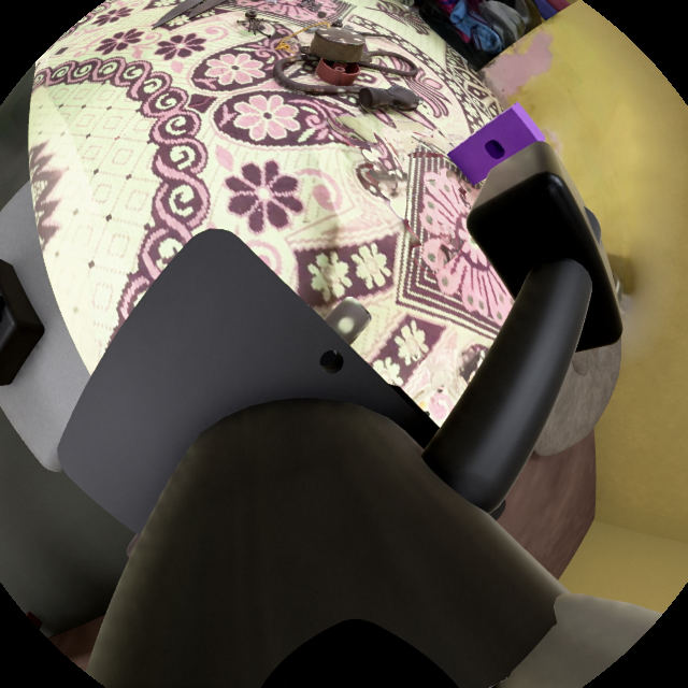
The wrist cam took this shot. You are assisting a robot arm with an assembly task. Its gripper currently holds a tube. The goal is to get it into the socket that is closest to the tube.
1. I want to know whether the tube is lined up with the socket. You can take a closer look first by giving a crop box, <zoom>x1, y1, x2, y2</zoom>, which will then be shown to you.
<zoom>280, 110, 560, 390</zoom>
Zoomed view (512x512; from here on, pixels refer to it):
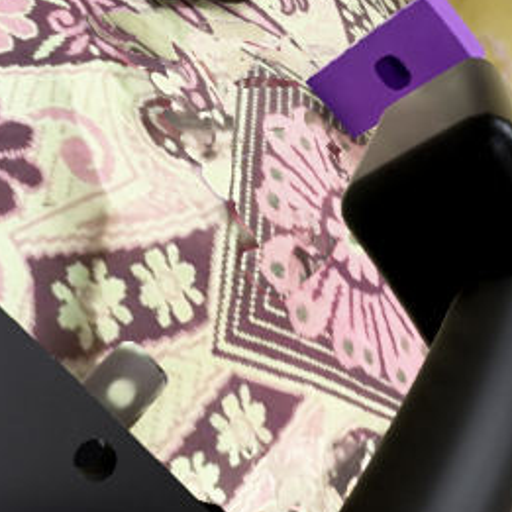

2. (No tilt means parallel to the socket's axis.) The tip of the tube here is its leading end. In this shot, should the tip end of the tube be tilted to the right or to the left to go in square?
It should be tilted to the left.

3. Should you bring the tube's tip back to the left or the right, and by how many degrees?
The left, 6°

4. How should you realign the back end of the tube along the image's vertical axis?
Tilt it up

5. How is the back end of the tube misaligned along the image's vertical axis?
Tilted down

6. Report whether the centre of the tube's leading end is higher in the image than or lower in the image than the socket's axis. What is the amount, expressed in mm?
lower, 12.3 mm
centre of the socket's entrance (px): (392, 72)
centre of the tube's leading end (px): (146, 360)
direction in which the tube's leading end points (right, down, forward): [0.66, -0.73, 0.16]

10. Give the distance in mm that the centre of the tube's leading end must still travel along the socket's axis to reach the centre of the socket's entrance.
Hard to tell at this size: roughly 214 to 246 mm. A closer look would settle it.
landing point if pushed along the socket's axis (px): (372, 83)
